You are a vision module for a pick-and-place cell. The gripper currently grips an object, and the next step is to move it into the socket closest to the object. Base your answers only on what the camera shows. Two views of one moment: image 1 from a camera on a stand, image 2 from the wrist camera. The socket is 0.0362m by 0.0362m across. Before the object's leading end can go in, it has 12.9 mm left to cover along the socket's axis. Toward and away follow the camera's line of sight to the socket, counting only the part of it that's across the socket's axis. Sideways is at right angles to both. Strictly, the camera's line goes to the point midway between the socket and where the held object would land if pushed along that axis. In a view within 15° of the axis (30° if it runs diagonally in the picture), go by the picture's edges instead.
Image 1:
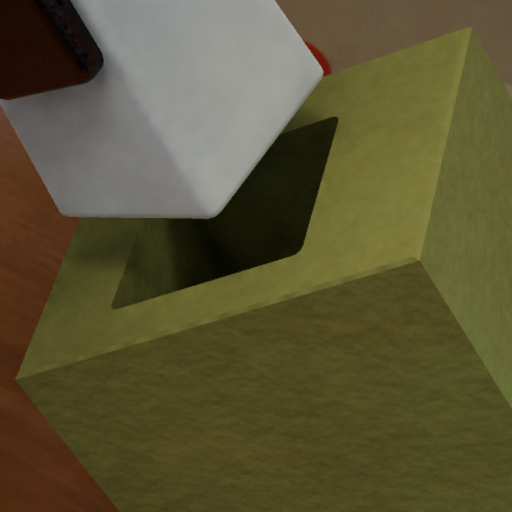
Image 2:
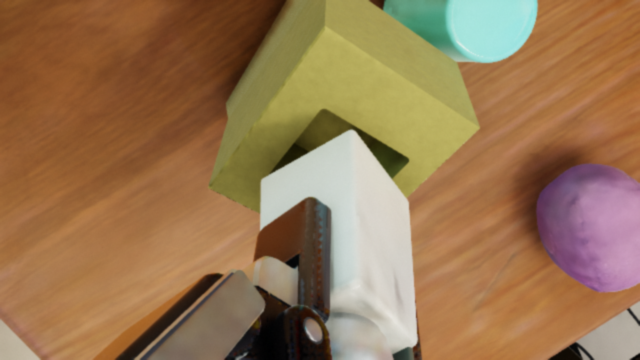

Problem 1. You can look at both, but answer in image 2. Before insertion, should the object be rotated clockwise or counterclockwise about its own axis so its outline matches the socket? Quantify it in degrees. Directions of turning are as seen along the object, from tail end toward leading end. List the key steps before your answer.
Across its leading end, its midline runs from (291, 213) to (382, 165)
Matched to the socket, that would run from (305, 223) to (368, 153)
So it's rolled about 22° clockwise
Answer: 22 degrees counterclockwise
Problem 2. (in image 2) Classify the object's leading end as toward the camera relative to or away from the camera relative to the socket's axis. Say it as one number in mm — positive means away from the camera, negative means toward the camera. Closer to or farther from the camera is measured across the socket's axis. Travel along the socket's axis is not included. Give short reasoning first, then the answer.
Image 2: leading end at (335, 190), socket at (336, 169)
Image 1: leading end at (194, 147), socket at (226, 211)
Let g be the gap along the axis, d the offset away from image 2's camera, and s the offset to the right in image 2
s ≈ -0.2 mm
In image 2 it looks 6.7 mm out along the axis: 0.62 g + 0.79 d = 6.7
In image 1 it looks 11.5 mm out along the axis: 0.88 g - 0.03 d - 0.47 s = 11.5
Solving: g = 12.9 mm, d = -1.6 mm
Answer: -1.6
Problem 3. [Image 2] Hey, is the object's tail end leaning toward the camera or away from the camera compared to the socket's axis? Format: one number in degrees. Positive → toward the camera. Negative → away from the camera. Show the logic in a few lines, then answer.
If it were straight, the object would be seen about 40° from end-on
It's seen about 39° from end-on
Its tail end leans 40 - 39 = 1° toward the camera, so its leading end points away from the camera
Answer: +1
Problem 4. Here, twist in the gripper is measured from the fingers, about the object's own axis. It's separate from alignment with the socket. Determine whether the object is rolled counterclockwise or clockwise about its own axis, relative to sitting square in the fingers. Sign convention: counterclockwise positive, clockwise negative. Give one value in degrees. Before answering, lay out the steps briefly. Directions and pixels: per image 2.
Across its leading end, its midline runs from (291, 213) to (382, 165)
Square in the fingers, that would run from (296, 218) to (377, 160)
So it's rolled about 9° clockwise
Answer: -9
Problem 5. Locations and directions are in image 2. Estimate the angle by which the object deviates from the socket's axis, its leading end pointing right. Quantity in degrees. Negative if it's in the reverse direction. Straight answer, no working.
-1
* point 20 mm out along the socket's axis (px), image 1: (164, 119)
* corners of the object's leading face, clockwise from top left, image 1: (173, 79), (330, 73), (217, 222), (60, 219)
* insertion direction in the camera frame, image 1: [0.46, 0.70, 0.55]
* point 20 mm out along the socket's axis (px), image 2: (336, 209)
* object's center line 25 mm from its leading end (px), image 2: (337, 244)
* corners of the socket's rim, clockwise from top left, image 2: (322, 106), (411, 159), (348, 222), (264, 179)
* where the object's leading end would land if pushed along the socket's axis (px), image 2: (335, 166)
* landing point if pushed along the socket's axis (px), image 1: (233, 205)
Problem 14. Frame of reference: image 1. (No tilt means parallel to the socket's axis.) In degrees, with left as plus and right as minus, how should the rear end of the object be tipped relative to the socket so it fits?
+2°
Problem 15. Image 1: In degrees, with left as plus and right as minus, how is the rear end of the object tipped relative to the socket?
-2°
